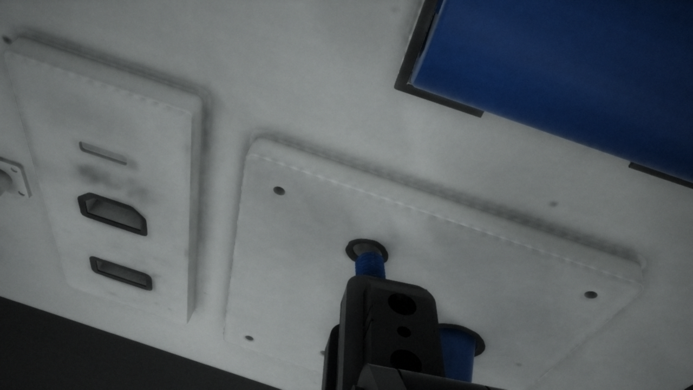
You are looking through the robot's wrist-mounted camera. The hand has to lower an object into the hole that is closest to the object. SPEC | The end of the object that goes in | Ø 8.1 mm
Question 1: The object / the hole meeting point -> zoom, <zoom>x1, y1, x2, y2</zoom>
<zoom>330, 210, 430, 310</zoom>
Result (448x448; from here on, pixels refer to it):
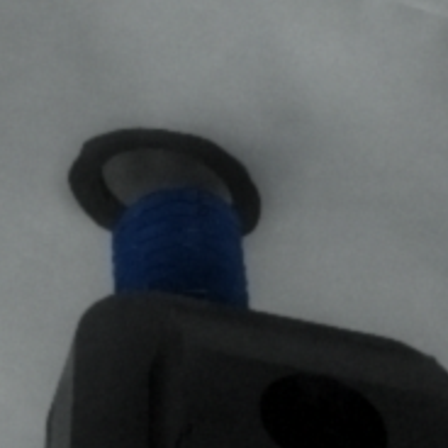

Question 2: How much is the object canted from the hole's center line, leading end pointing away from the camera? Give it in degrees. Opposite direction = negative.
13

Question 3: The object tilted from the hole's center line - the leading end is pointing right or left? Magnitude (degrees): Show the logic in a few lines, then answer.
Leading end at (175, 231)
10 mm back along its center line: (186, 344)
If it were straight, that would be at (141, 361)
The difference has a component of 39.0 px right
At about 16.68 px/mm, that's 39.0 / 16.68 = 2.3 mm
Its tail end leans asin(2.3 / 10) = 13° that way, so its leading end points left
Answer: Left, 13 deg

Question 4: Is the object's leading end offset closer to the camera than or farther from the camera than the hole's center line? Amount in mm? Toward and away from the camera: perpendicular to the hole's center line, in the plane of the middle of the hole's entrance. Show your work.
Leading end at (175, 231), hole at (165, 192)
Gap along the axis ≈ 4.8 mm
Pushed straight in, it lands at (190, 172)
Its miss has a component of 25.6 px closer to the camera
Scale that way ≈ 9.37 px/mm
Offset = 25.6 / 9.37 = 2.7 mm
Answer: Closer, 2.7 mm

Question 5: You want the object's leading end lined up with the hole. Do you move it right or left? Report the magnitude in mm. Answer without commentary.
Left, 1.3 mm

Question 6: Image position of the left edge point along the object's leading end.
(111, 223)

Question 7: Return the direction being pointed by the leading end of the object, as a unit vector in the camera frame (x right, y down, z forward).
[-0.03, -0.59, 0.81]

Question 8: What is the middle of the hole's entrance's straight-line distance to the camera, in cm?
17.2 cm

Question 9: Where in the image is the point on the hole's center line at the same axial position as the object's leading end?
(149, 250)

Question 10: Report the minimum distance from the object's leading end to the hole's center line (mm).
3.0 mm
